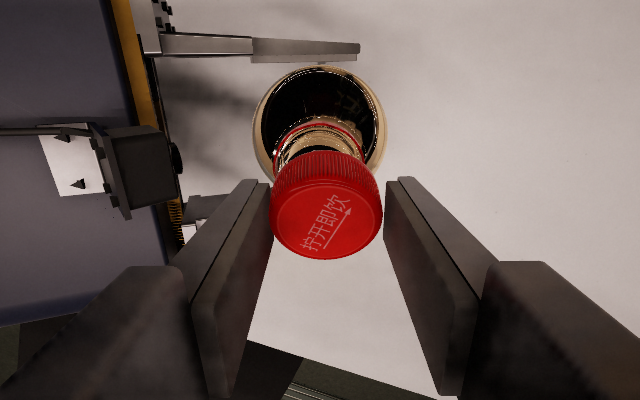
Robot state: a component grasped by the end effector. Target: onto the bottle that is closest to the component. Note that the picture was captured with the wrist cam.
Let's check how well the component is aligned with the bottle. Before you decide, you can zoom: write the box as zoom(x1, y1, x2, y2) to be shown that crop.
zoom(230, 100, 430, 300)
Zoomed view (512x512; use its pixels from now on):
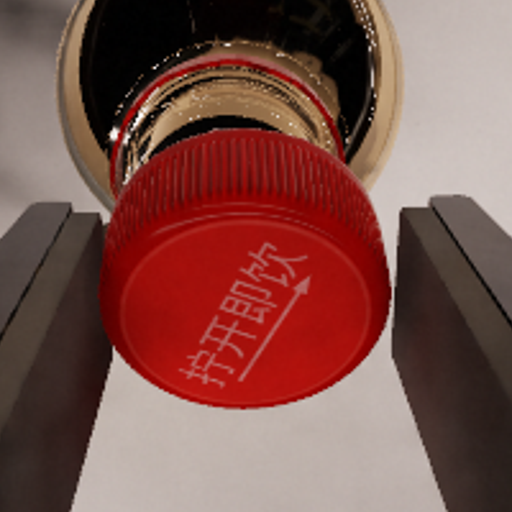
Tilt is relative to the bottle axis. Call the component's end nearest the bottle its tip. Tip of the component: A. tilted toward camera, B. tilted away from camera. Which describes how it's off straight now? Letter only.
A
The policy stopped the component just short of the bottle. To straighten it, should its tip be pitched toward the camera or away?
Its tip should be pitched away from the camera.
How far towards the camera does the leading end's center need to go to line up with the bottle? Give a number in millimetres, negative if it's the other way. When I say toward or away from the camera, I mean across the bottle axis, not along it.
2.5
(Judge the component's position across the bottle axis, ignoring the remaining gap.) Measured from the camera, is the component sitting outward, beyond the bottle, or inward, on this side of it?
Outward
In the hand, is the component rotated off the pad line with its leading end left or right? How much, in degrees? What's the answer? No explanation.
0°
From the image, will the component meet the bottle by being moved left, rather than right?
Yes
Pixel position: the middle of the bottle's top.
x=227, y=209
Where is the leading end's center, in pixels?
x=243, y=243
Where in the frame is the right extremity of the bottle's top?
x=337, y=209
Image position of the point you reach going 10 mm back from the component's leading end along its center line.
x=244, y=303
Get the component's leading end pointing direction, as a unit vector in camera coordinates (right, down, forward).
[-0.01, -0.62, 0.78]
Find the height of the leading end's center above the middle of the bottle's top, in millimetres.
4.2 mm
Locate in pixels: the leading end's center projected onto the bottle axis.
x=227, y=222
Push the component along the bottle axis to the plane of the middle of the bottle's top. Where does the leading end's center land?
x=242, y=229
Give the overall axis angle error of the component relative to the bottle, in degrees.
16°
